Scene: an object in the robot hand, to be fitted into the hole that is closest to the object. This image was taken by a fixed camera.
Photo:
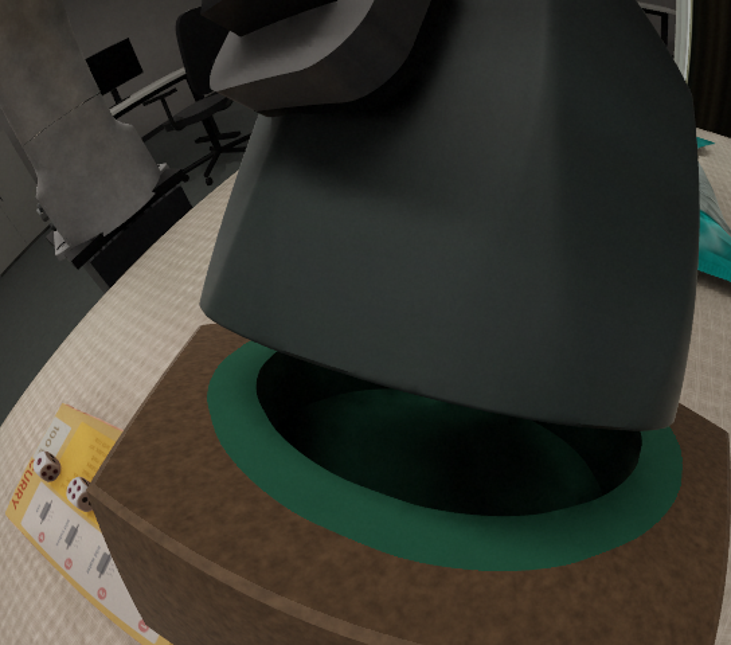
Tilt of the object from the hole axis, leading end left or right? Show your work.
Leading end at (439, 351)
50 mm back along its center line: (492, 80)
If it were straight, that would be at (473, 45)
The difference has a component of 20.1 px right
At about 5.85 px/mm, that's 20.1 / 5.85 = 3.4 mm
Its back end leans asin(3.4 / 50) = 4° that way, so its leading end points left
=> Left

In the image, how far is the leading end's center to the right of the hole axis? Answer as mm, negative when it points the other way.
-4.0

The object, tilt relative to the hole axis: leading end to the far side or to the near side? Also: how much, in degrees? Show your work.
If it were straight, the object would be seen about 72° from end-on
It's seen about 85° from end-on
Its back end leans 85 - 72 = 13° to the far side, so its leading end points to the near side
=> Near side, 13°

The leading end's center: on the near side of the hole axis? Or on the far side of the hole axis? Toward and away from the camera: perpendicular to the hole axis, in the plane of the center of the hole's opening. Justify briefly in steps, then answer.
Leading end at (439, 351), hole at (455, 383)
Gap along the axis ≈ 11.0 mm
Pushed straight in, it lands at (428, 411)
Its miss has a component of 32.3 px to the near side
Scale that way ≈ 2.18 px/mm
Offset = 32.3 / 2.18 = 14.8 mm
=> Near side

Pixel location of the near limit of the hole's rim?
(436, 509)

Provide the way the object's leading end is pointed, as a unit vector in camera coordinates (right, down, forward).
[-0.22, 0.97, 0.06]

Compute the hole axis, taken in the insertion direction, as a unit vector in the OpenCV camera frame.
[-0.10, 0.96, 0.26]
